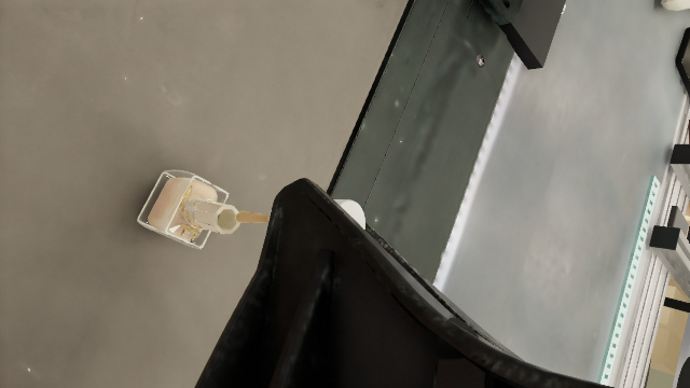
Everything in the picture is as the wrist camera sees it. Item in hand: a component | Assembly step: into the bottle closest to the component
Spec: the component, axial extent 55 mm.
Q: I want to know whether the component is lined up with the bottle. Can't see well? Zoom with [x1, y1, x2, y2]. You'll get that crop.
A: [170, 160, 280, 270]
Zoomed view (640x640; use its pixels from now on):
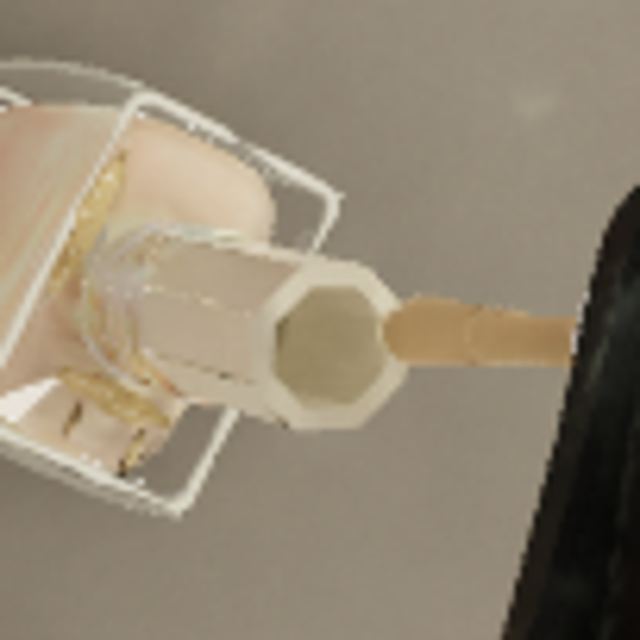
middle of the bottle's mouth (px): (330, 347)
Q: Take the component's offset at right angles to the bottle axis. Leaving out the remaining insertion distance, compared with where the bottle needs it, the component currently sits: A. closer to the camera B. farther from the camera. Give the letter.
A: B
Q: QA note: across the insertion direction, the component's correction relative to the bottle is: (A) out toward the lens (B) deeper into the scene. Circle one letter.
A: A
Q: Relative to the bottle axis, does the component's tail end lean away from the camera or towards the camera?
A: away
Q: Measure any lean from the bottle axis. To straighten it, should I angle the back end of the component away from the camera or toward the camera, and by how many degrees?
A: Toward the camera, 7.5 degrees
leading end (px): (389, 328)
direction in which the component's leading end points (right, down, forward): [-0.75, -0.02, 0.66]
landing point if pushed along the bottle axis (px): (374, 324)
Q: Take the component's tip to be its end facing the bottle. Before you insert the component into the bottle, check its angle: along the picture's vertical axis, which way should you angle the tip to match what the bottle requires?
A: Up
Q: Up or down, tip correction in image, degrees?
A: Up 5.5°
